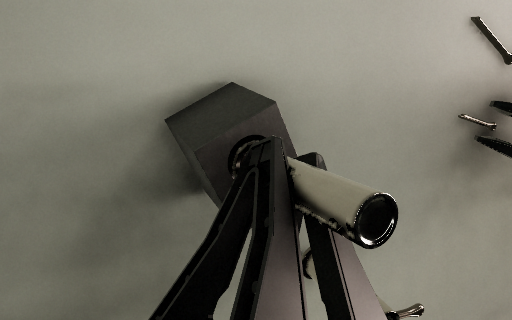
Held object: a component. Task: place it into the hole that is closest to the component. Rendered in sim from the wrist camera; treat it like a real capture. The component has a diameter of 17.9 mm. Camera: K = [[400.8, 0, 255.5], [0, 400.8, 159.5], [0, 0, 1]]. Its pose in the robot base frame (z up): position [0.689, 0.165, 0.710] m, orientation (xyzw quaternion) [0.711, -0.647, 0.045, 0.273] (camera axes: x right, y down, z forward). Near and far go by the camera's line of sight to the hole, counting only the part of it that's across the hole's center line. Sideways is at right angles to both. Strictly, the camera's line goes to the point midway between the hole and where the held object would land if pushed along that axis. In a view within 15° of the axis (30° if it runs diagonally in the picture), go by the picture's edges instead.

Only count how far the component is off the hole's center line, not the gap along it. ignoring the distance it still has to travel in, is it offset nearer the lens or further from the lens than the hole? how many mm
nearer the lens, 3.7 mm
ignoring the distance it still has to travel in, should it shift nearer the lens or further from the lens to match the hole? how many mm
further from the lens, 3.7 mm
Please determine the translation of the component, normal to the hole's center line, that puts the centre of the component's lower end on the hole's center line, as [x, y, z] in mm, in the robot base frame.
[-1.3, -3.5, 0.0]
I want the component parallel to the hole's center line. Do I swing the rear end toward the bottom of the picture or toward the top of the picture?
Down
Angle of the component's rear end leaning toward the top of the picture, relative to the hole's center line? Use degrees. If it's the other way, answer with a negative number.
7
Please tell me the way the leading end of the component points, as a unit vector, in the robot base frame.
[-0.13, 0.03, -0.99]
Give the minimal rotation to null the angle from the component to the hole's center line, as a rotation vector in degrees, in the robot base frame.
[-2, -8, 0]
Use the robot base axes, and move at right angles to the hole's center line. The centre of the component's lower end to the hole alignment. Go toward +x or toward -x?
-x
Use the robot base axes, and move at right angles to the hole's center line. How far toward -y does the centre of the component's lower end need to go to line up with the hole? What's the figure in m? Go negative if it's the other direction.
0.0035
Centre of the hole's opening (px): (252, 160)
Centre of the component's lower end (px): (253, 163)
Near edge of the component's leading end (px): (236, 150)
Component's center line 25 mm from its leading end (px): (289, 180)
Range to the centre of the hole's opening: 15.8 cm
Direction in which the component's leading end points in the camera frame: [-0.46, -0.20, 0.86]
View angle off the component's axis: 30 degrees
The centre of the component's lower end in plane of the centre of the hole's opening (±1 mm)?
No
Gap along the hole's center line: 0.0081 m
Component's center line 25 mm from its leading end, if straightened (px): (285, 190)
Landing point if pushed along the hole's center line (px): (244, 156)
